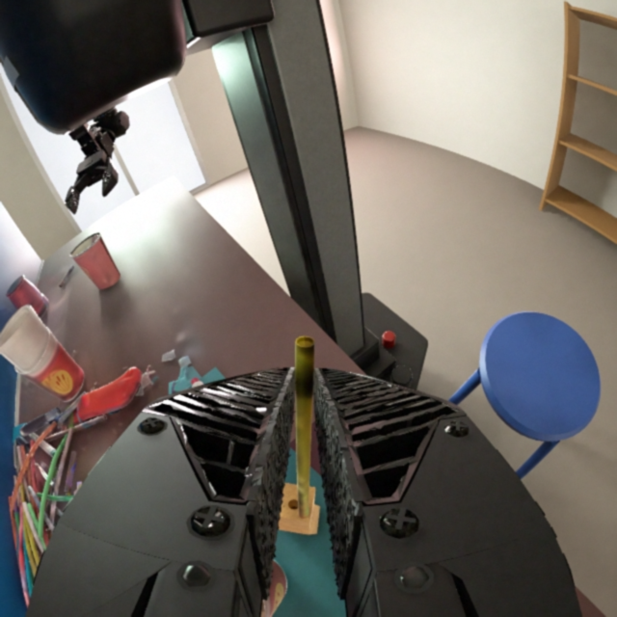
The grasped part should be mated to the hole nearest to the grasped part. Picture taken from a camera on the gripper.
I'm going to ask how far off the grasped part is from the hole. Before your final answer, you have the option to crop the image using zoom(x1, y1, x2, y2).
zoom(230, 470, 330, 570)
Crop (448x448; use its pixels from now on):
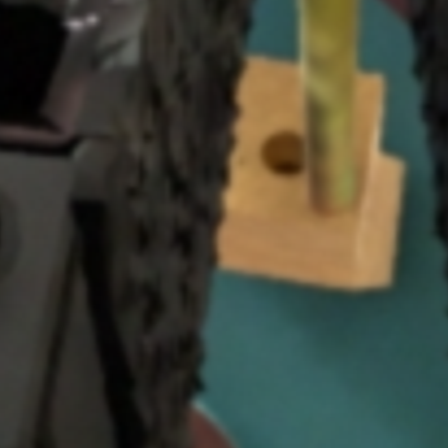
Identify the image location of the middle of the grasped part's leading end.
[329, 197]
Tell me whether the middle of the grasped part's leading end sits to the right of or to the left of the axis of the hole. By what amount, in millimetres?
Right, 5.7 mm
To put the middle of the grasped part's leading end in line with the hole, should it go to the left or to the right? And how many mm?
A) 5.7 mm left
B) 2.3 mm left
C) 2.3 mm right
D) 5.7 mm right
A
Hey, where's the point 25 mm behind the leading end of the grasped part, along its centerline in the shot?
[330, 118]
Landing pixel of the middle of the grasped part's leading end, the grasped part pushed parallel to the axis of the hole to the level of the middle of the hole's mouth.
[329, 209]
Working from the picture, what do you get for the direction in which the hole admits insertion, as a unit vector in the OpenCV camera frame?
[-0.02, 0.83, 0.55]
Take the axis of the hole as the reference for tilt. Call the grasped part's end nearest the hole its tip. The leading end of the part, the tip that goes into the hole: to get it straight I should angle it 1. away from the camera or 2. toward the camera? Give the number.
1
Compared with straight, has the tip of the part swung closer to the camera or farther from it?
closer
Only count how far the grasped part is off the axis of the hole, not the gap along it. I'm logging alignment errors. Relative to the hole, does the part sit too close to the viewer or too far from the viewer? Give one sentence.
It sits too close to the viewer.
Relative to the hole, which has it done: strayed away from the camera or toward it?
toward
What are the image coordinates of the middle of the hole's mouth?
[286, 153]
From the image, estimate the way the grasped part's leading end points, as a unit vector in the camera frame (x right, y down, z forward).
[-0.02, 0.88, 0.47]
